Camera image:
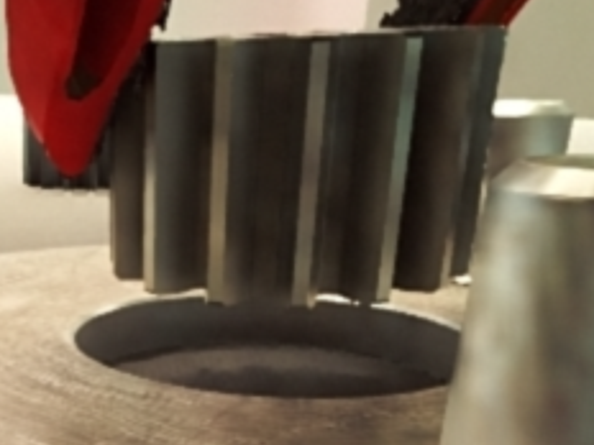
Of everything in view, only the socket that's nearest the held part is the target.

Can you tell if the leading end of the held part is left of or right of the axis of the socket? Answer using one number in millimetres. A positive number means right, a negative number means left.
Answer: +0.3
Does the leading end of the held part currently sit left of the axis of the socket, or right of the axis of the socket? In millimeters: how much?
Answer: 0.3 mm right
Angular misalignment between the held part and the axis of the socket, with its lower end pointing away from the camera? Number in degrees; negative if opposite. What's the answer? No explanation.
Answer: +2
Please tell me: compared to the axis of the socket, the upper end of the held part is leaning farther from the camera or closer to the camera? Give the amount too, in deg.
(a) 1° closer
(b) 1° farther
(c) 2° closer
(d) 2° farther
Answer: c
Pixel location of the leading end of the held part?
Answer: (281, 264)
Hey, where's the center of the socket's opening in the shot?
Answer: (272, 334)
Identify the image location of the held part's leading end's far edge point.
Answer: (284, 231)
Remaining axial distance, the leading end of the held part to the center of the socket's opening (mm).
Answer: 8.7 mm
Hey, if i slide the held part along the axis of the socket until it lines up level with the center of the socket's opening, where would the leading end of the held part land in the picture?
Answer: (274, 334)
